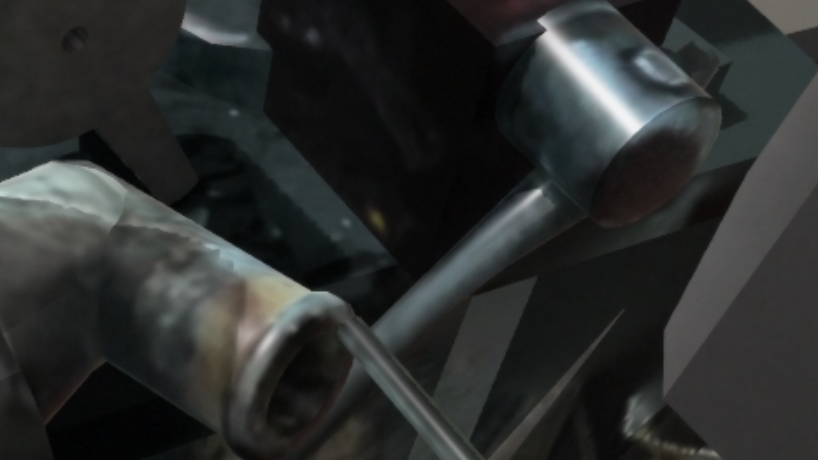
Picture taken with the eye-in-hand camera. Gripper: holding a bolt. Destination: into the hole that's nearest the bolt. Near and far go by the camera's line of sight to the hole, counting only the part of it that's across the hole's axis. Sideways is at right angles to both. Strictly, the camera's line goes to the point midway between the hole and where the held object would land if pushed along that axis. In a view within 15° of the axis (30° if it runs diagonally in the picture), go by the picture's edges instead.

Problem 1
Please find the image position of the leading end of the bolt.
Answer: [348, 326]
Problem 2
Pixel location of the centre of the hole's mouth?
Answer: [75, 39]
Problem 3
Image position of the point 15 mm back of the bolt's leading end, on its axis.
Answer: [404, 392]
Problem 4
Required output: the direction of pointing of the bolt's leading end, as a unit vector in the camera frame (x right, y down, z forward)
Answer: [-0.50, -0.54, 0.67]
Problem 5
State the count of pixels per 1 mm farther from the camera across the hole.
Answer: 4.0
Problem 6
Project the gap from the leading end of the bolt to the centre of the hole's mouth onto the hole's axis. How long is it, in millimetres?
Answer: 72 mm
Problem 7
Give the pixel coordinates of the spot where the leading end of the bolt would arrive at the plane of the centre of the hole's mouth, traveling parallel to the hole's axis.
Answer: [80, 44]
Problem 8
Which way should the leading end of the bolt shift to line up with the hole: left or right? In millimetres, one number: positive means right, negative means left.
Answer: 0
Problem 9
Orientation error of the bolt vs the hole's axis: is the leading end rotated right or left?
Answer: right
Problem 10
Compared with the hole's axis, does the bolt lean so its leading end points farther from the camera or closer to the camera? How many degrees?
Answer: 14° farther
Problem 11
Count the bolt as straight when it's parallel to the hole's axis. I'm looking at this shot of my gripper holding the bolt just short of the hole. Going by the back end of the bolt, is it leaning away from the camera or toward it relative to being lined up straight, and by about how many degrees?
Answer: Toward the camera, 14°
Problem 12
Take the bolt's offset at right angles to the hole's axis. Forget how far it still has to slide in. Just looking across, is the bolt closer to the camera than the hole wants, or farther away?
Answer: farther away
